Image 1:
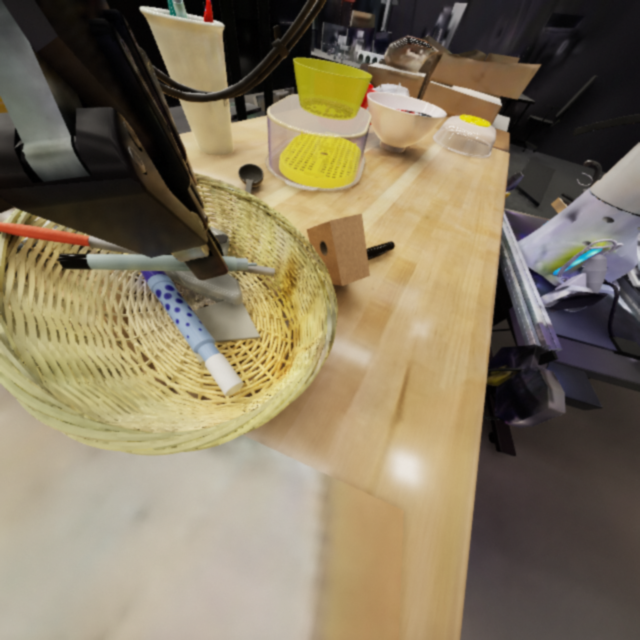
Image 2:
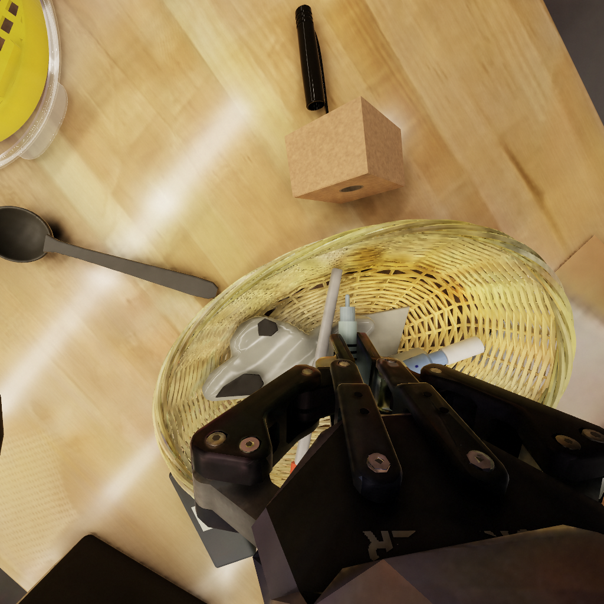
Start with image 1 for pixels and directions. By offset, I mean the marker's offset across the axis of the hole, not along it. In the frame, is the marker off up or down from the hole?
up

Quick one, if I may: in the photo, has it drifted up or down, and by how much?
Up, 2 mm

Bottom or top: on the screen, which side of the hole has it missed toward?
top

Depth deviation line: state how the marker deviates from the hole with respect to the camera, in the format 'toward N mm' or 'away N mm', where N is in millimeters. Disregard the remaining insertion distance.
away 10 mm

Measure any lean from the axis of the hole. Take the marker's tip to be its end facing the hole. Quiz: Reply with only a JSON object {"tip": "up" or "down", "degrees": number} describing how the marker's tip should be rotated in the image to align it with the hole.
{"tip": "up", "degrees": 16}

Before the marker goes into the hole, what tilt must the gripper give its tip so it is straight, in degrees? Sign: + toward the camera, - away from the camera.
+3°

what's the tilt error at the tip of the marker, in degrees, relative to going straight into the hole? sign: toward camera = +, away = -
-3°

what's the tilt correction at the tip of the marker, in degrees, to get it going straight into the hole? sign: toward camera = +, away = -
+3°
